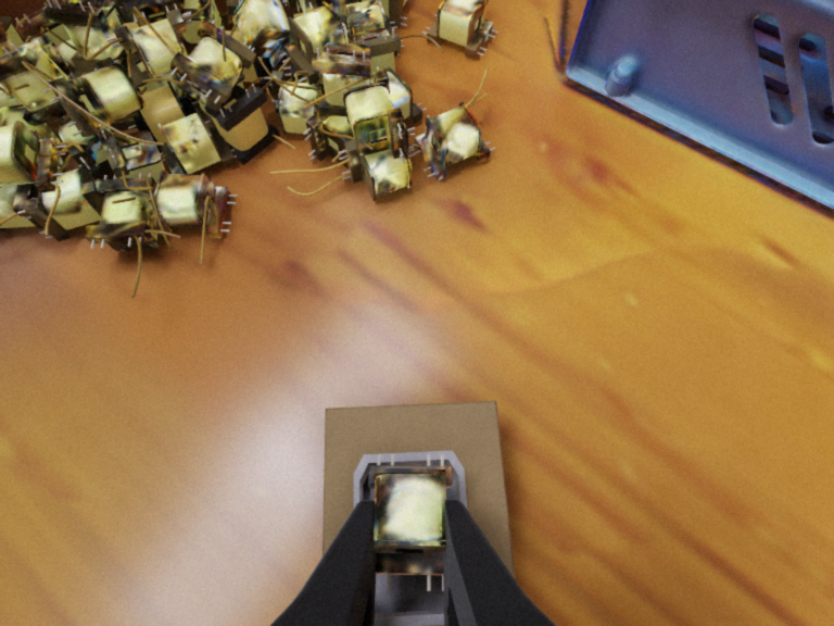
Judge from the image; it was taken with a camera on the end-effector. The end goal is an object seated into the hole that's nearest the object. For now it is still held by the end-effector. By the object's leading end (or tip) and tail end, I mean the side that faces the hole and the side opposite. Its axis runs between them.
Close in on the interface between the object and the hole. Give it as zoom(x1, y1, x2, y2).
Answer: zoom(250, 316, 560, 626)
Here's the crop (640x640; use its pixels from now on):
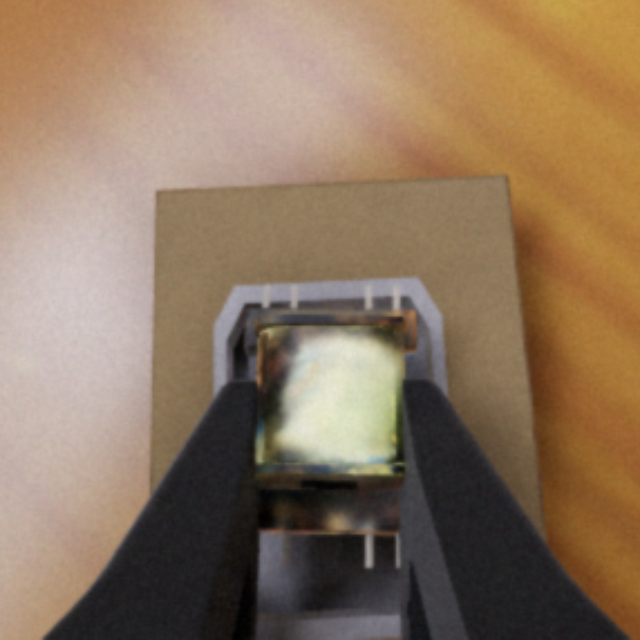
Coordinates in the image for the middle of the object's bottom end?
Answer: (329, 421)
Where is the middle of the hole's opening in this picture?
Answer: (333, 450)
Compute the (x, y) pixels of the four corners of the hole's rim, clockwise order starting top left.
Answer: (226, 304), (427, 294), (451, 611), (228, 623)
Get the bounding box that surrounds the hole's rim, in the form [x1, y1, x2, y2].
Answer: [226, 294, 451, 623]
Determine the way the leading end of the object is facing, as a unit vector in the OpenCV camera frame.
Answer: [-0.01, 0.51, 0.86]
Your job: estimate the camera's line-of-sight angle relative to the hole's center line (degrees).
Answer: 2°
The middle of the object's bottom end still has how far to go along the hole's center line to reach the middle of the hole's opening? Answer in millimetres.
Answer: Can't tell exactly when looking along the axis: roughly 2 to 16 mm. A side view would settle it.
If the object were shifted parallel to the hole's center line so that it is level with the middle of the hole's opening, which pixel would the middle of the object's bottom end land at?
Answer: (330, 426)
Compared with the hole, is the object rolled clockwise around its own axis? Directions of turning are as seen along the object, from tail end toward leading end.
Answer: yes
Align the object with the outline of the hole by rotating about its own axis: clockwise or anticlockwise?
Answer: anticlockwise
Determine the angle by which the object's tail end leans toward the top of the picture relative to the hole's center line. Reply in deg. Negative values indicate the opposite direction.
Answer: 7
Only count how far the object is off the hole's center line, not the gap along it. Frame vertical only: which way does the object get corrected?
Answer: Toward the bottom
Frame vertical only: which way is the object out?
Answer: Toward the top
